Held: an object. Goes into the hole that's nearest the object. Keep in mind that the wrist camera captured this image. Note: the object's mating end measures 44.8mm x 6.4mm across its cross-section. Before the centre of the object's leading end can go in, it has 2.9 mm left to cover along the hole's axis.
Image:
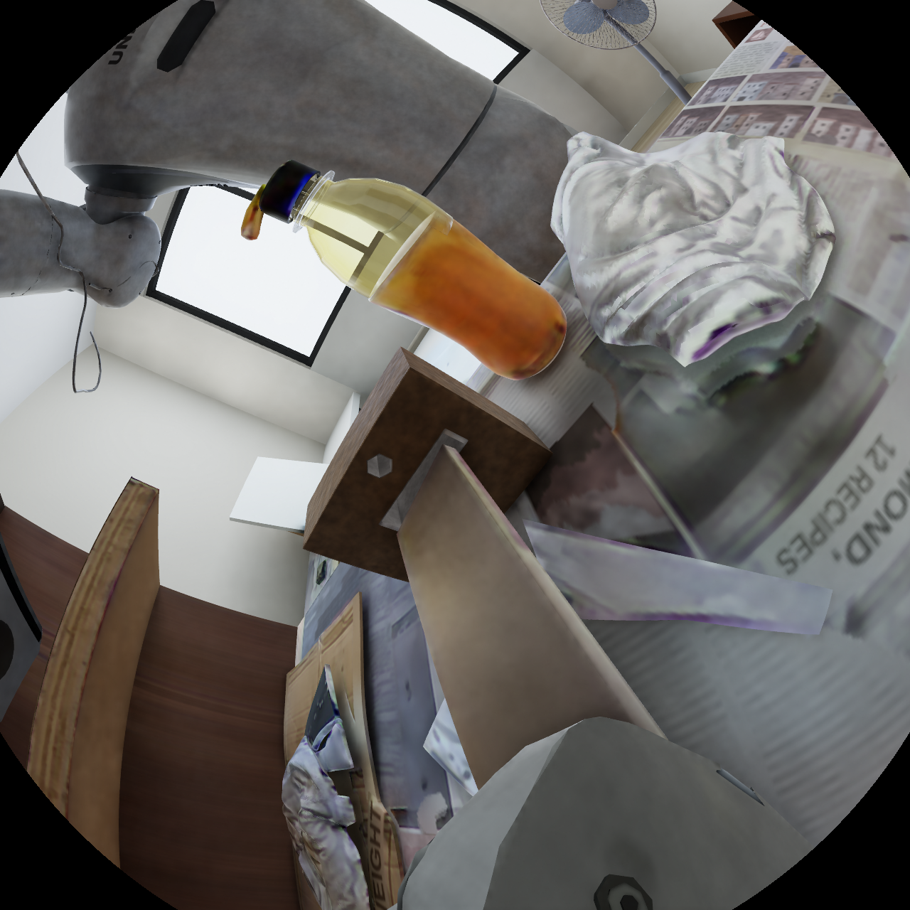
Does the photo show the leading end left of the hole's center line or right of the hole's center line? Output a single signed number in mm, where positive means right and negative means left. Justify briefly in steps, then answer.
Leading end at [424, 492], hole at [420, 484]
Gap along the axis ≈ 2.9 mm
Pushed straight in, it lands at [423, 488]
Its miss has a component of 1.3 px right
Scale that way ≈ 2.39 px/mm
Offset = 1.3 / 2.39 = 0.5 mm
=> 0.5
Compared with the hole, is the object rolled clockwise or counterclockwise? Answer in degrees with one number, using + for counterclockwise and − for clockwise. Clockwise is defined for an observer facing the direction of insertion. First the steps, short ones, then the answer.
Across its leading end, its midline runs from [402, 533] to [449, 445]
Matched to the hole, that would run from [398, 532] to [453, 447]
So it's rolled about 5° counterclockwise
=> 5
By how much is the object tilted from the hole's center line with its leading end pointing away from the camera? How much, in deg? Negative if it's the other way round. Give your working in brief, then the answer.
If it were straight, the object would be seen about 37° from end-on
It's seen about 32° from end-on
Its tail end leans 37 - 32 = 5° toward the camera, so its leading end points away from the camera
=> 5
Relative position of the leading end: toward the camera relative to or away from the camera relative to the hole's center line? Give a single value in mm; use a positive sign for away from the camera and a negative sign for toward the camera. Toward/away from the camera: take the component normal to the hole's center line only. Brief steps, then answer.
Leading end at [424, 492], hole at [420, 484]
Gap along the axis ≈ 2.9 mm
Pushed straight in, it lands at [423, 488]
Its miss has a component of 4.1 px away from the camera
Scale that way ≈ 1.93 px/mm
Offset = 4.1 / 1.93 = 2.1 mm
=> 2.1
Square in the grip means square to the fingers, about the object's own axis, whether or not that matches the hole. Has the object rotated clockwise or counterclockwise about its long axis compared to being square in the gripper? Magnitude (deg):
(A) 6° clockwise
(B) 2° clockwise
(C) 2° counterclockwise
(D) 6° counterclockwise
A
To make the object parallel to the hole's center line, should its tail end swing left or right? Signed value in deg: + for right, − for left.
-4
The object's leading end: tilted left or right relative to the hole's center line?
left
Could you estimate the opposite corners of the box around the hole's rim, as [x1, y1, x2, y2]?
[381, 432, 464, 529]
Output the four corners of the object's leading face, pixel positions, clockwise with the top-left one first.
[442, 443], [456, 448], [409, 535], [395, 532]
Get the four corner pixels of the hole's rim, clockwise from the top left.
[443, 432], [464, 443], [402, 529], [381, 521]
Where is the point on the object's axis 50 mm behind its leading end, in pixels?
[460, 571]
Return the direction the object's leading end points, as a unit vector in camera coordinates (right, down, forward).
[-0.28, -0.39, 0.87]
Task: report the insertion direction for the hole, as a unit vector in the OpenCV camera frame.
[-0.24, -0.49, 0.83]
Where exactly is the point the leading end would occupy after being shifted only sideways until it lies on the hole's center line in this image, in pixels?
[422, 488]
